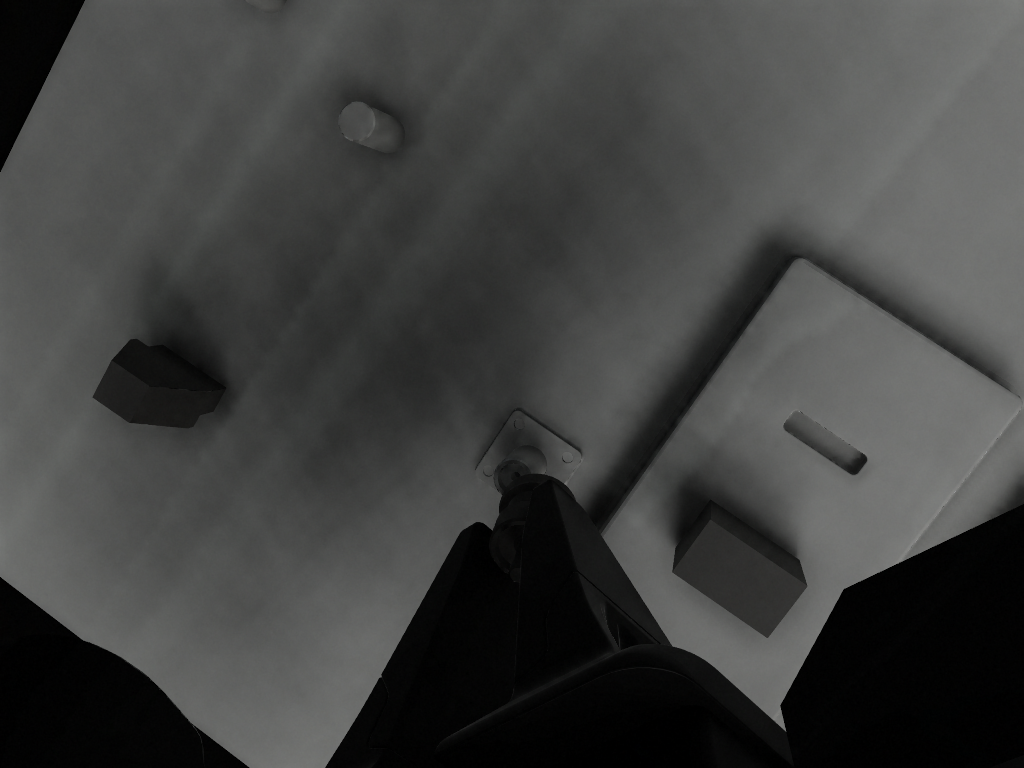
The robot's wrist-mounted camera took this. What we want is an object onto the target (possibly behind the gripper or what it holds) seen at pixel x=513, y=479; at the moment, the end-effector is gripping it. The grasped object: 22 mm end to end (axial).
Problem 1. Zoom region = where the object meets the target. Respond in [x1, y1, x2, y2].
[430, 400, 600, 570]
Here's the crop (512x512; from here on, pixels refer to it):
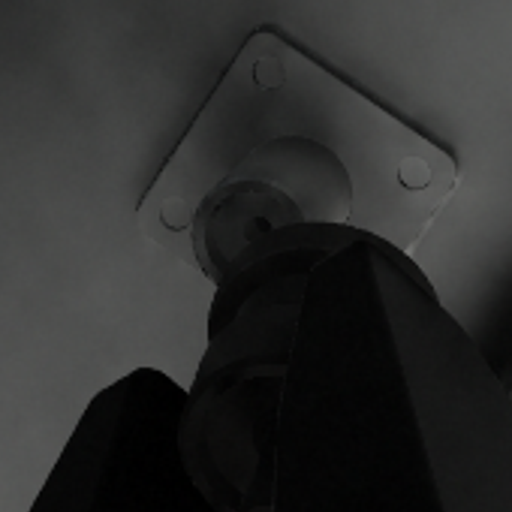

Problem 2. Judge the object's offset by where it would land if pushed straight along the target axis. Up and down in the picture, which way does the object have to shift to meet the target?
Up

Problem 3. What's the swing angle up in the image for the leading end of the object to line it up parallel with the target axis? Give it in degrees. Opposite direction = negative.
-19

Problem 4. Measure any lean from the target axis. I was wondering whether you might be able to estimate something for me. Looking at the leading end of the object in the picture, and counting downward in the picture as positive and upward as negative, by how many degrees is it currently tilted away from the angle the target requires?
-19°

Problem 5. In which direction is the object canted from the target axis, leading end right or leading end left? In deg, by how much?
0°

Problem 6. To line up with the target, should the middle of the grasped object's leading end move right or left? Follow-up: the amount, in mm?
Left, 6.2 mm

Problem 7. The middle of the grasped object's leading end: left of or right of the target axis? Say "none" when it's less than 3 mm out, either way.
Right
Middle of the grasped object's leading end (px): [330, 317]
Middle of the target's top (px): [251, 238]
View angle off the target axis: 17°
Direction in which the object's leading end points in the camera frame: [0.19, -0.43, 0.88]
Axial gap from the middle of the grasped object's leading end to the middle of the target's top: 5.4 mm
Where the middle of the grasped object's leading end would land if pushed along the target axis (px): [344, 298]
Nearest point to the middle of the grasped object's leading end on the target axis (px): [234, 256]
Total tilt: 19°
